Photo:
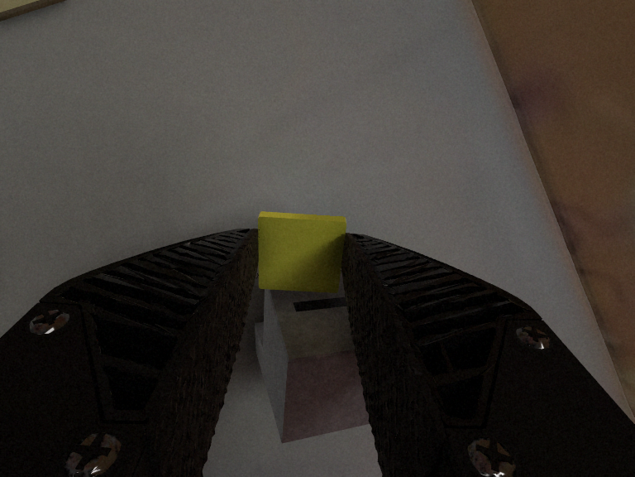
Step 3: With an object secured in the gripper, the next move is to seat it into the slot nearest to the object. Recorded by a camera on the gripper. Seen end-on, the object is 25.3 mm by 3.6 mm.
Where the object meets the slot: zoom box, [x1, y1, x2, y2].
[130, 90, 430, 390]
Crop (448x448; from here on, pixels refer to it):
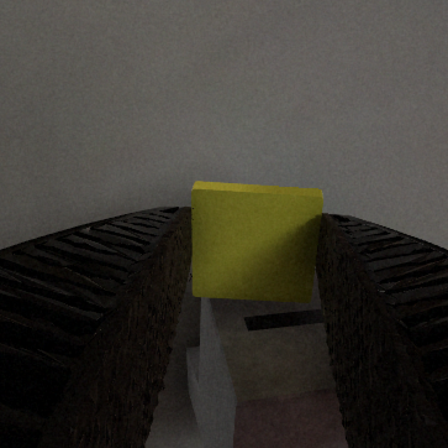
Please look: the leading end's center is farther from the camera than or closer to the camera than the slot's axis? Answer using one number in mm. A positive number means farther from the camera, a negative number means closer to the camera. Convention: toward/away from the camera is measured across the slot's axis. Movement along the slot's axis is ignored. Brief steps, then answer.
Leading end at (252, 294), slot at (302, 317)
Gap along the axis ≈ 7.4 mm
Pushed straight in, it lands at (249, 322)
Its miss has a component of 10.4 px closer to the camera
Scale that way ≈ 2.78 px/mm
Offset = 10.4 / 2.78 = 3.7 mm
So: -3.7
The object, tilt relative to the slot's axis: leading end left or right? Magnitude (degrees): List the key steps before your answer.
Leading end at (252, 294)
20 mm back along its center line: (256, 213)
If it were straight, that would be at (259, 212)
The difference has a component of 2.0 px left
At about 5.04 px/mm, that's 2.0 / 5.04 = 0.4 mm
Its rear end leans asin(0.4 / 20) = 1° that way, so its leading end points right
So: 1 degree right
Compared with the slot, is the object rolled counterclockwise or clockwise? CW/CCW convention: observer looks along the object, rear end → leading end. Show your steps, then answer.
Across its leading end, its midline runs from (193, 291) to (310, 298)
Matched to the slot, that would run from (193, 301) to (307, 288)
So it's rolled about 16° clockwise
So: Clockwise
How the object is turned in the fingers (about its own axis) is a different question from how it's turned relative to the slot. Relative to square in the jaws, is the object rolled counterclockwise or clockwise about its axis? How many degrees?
1 degree clockwise
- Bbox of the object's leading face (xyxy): [192, 286, 310, 303]
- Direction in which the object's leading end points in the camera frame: [-0.07, 0.88, 0.48]
